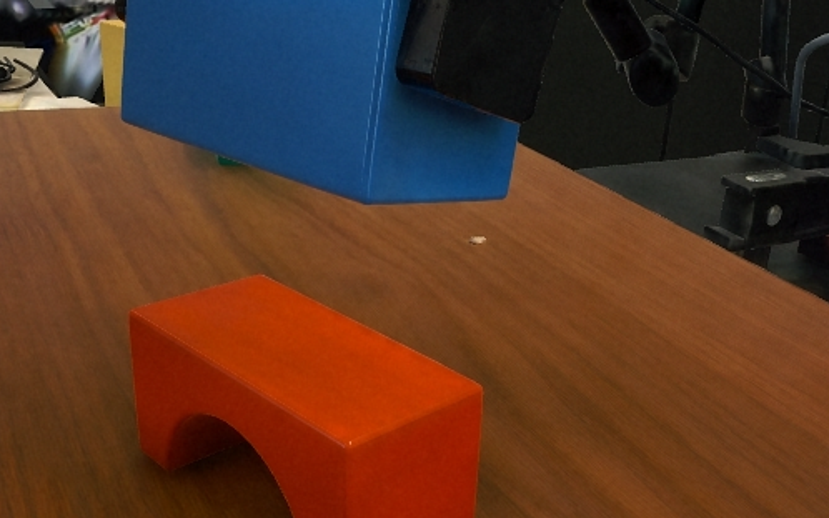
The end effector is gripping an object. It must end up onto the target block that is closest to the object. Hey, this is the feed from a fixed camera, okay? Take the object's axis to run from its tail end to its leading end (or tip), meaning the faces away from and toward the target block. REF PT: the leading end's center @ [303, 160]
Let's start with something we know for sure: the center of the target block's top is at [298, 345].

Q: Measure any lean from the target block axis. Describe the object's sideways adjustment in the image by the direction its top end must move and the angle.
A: Left, 5°
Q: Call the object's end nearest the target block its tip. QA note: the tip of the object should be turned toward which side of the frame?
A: Right
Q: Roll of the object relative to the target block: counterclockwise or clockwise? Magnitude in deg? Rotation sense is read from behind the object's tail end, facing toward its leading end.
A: 1° clockwise
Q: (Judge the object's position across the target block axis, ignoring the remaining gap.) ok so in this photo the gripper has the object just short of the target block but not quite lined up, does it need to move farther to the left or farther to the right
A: farther to the left
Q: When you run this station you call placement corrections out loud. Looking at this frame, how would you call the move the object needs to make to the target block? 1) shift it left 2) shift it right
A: 1
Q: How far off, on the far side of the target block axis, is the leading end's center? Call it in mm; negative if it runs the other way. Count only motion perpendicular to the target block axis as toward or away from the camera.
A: -3.9
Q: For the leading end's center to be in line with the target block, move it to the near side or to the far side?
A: Far side
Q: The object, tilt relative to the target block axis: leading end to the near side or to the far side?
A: Near side
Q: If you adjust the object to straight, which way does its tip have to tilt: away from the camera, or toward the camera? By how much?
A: Away from the camera, 7 degrees
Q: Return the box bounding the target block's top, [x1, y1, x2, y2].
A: [124, 271, 488, 446]
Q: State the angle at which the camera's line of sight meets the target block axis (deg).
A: 64
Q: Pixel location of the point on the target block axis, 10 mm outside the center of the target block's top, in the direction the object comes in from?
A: [298, 290]
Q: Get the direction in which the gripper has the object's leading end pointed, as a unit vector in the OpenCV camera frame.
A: [-0.15, 0.95, 0.29]
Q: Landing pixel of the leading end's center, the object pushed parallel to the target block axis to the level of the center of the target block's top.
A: [303, 355]
